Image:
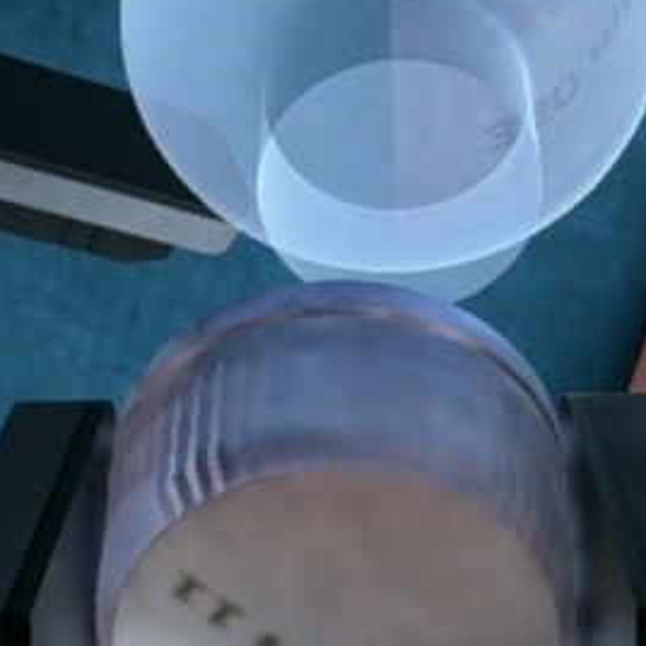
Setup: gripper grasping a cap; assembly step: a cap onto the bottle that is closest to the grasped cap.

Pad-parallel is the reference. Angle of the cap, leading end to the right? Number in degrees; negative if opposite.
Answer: 0
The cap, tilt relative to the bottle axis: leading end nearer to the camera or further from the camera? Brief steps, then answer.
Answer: If it were straight, the cap would be seen about 36° from end-on
It's seen about 40° from end-on
Its rear end leans 40 - 36 = 4° further from the camera, so its leading end points nearer to the camera
Answer: nearer
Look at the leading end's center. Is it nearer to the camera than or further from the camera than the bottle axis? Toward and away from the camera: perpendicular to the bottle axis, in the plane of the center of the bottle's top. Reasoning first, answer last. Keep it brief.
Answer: Leading end at (338, 466), bottle at (400, 189)
Gap along the axis ≈ 33.6 mm
Pushed straight on, it lands at (336, 237)
Its miss has a component of 46.2 px further from the camera
Scale that way ≈ 10.04 px/mm
Offset = 46.2 / 10.04 = 4.6 mm
Answer: further
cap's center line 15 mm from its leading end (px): (338, 614)
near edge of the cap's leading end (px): (328, 278)
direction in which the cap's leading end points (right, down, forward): [-0.02, -0.43, 0.90]
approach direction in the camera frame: [-0.02, -0.37, 0.93]
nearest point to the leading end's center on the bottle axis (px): (415, 409)
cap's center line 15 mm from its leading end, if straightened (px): (339, 601)
